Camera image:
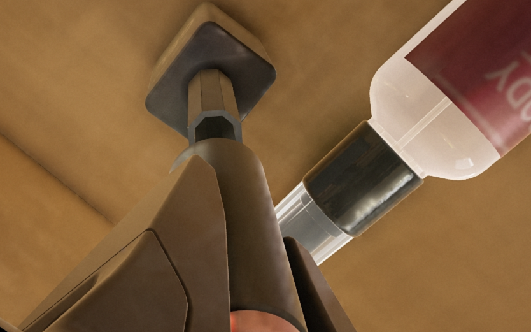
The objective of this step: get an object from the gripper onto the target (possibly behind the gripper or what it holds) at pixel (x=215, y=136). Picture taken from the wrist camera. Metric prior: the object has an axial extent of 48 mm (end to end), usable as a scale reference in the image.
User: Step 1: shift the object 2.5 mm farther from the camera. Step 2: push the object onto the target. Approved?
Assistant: No. Tilt the object's back end 5° closer to the camera, pivoting on its leading end. Then make that move, and slide it straight on.

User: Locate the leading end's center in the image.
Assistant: (216, 182)

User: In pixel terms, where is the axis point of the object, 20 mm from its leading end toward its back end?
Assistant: (225, 246)

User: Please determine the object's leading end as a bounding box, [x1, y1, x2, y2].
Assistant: [168, 138, 264, 223]

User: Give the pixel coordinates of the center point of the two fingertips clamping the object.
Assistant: (217, 215)

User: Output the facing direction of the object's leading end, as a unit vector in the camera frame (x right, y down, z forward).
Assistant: [-0.06, -0.42, 0.91]

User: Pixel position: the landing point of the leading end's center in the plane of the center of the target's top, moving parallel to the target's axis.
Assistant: (211, 125)
